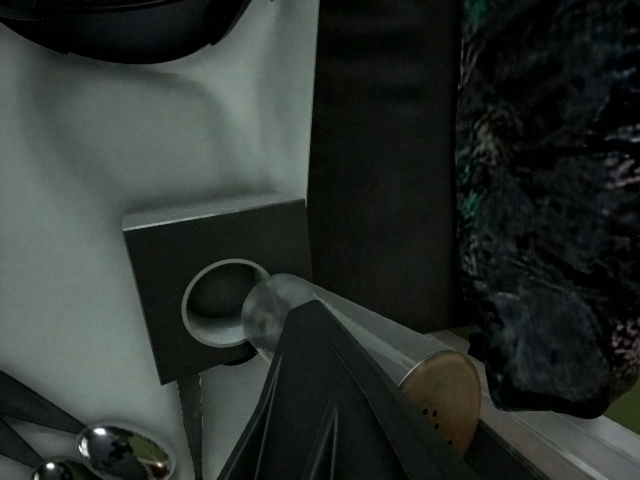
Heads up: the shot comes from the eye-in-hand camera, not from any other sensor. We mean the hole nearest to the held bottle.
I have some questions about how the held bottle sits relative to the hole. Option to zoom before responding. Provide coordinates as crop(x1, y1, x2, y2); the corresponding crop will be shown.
crop(200, 130, 550, 480)
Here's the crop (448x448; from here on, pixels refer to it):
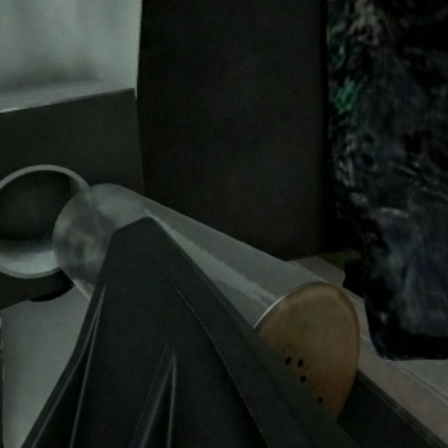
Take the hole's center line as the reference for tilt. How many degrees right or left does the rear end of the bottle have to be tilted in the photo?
4° left.
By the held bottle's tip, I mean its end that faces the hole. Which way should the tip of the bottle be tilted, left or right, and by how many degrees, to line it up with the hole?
Right, 4 degrees
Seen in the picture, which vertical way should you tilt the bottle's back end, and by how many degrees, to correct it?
Down, 5°
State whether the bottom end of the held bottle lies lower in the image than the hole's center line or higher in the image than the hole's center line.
Lower
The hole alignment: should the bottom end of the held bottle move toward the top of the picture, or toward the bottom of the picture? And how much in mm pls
Up, 6.4 mm
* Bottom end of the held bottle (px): (102, 233)
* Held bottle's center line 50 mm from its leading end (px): (196, 302)
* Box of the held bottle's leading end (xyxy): [52, 184, 146, 283]
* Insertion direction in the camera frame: [-0.45, -0.22, 0.86]
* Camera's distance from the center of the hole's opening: 13.8 cm
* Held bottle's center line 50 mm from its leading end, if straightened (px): (183, 325)
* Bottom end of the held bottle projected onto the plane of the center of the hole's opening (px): (99, 230)
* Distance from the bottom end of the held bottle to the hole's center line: 19.4 mm
